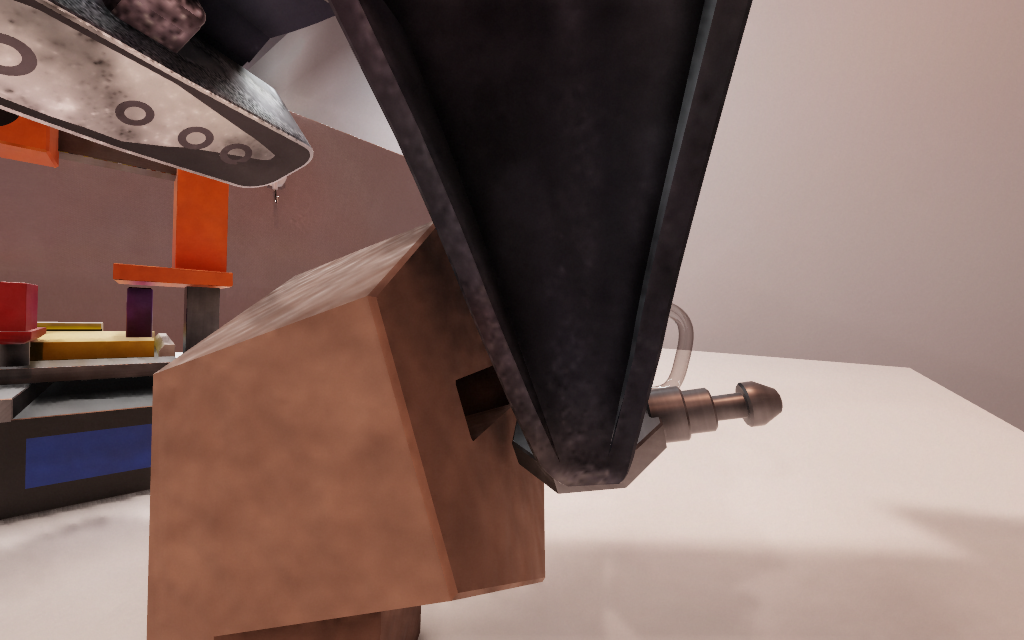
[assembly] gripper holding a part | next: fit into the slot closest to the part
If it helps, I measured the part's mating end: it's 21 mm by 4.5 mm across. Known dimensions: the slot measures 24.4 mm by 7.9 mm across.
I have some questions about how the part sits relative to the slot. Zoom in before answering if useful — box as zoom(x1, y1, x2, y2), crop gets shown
zoom(430, 190, 880, 640)
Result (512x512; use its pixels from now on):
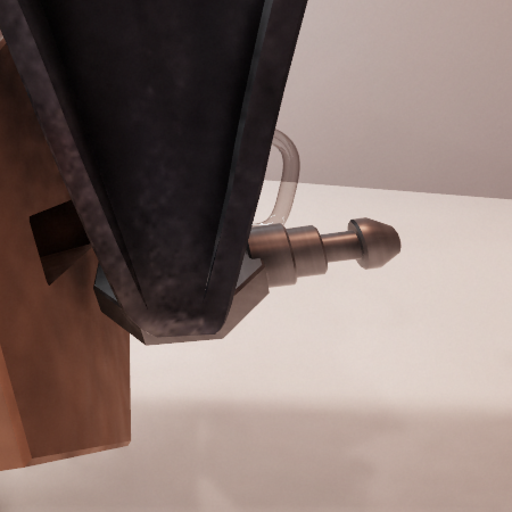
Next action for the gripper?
Tilt the part's back end 6 deg toward the top of the picture, pivoting on its leading end. Twist it 25 deg clockwise, as seen from its back end. Shift the part 7 mm toward the top of the picture and 2 mm toward the viewer. Then guide it straight in.
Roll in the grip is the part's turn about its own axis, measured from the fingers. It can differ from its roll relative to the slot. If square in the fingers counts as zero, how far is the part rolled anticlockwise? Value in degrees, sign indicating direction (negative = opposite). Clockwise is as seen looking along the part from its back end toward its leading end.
+24
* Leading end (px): [101, 277]
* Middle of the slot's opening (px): [69, 231]
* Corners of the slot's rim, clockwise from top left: [28, 216], [84, 194], [98, 241], [48, 286]
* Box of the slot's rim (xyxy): [28, 194, 98, 286]
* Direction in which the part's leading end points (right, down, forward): [-0.95, 0.19, 0.24]
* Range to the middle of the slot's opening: 6.2 cm
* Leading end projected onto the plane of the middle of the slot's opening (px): [87, 280]
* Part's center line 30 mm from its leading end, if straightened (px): [329, 220]
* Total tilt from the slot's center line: 6 deg
